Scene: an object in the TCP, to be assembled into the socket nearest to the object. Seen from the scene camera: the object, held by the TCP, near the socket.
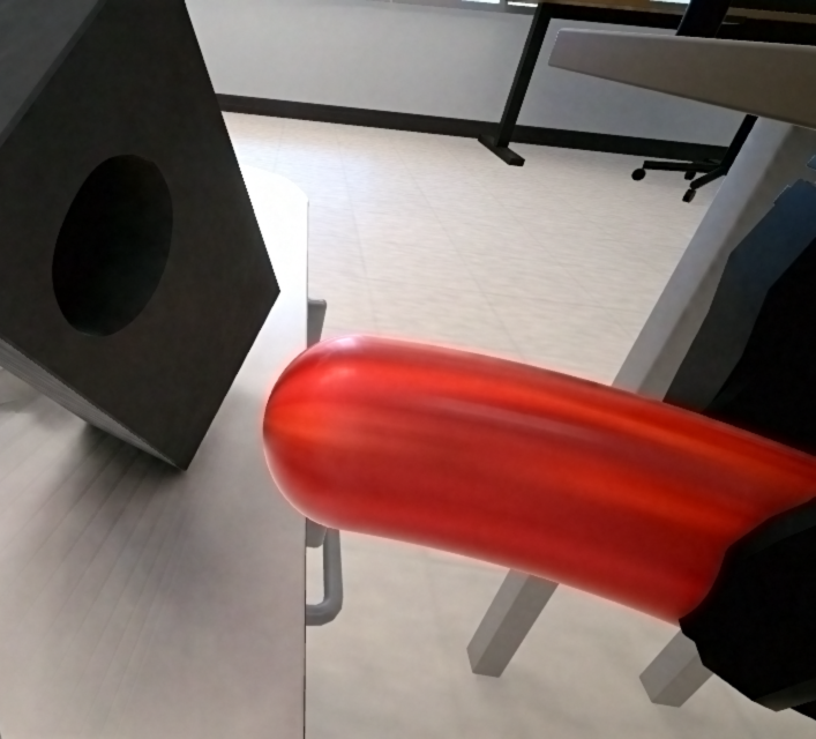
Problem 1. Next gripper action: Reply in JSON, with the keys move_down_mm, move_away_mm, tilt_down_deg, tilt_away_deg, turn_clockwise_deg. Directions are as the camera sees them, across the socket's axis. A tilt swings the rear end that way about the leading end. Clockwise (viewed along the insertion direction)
{"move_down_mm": -12.5, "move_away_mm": -3.4, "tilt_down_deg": 0, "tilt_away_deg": -15, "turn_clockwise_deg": 0}
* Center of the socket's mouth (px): x=120, y=248
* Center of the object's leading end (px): x=269, y=396

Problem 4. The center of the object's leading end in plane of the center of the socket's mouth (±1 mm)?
No
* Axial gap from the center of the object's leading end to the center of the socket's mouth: 29.3 mm
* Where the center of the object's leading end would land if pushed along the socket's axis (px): x=106, y=329
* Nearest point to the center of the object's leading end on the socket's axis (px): x=294, y=306
